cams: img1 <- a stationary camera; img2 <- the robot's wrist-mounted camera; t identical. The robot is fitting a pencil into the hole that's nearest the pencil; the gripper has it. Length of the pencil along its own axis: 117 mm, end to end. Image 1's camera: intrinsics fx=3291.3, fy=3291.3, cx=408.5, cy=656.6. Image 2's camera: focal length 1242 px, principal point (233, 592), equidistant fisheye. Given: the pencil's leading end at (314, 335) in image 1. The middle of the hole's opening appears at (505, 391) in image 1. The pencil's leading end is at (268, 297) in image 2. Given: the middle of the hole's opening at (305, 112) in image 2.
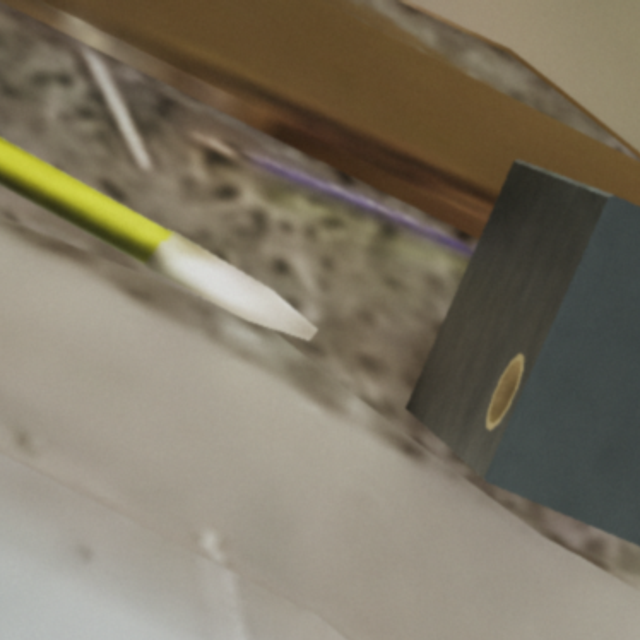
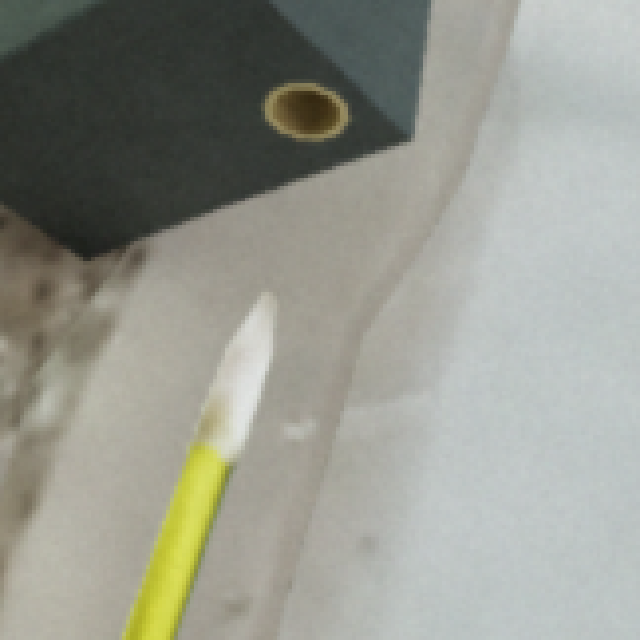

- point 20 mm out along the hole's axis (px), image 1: (372, 335)
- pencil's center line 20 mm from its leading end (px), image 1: (184, 263)
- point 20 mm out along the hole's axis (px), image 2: (282, 232)
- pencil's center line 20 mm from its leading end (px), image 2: (220, 433)
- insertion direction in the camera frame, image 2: [0.17, -0.94, 0.30]
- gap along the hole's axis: 26.8 mm
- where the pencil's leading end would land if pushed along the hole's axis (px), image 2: (300, 134)
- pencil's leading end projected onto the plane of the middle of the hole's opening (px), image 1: (490, 410)
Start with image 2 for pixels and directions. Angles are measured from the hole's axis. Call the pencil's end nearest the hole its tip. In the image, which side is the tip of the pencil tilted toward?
Right
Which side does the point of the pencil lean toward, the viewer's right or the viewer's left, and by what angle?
The viewer's right, 7°
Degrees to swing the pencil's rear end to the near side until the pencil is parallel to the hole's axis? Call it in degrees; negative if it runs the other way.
-1
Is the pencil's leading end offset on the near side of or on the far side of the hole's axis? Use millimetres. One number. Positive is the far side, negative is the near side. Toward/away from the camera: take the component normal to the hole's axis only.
4.9
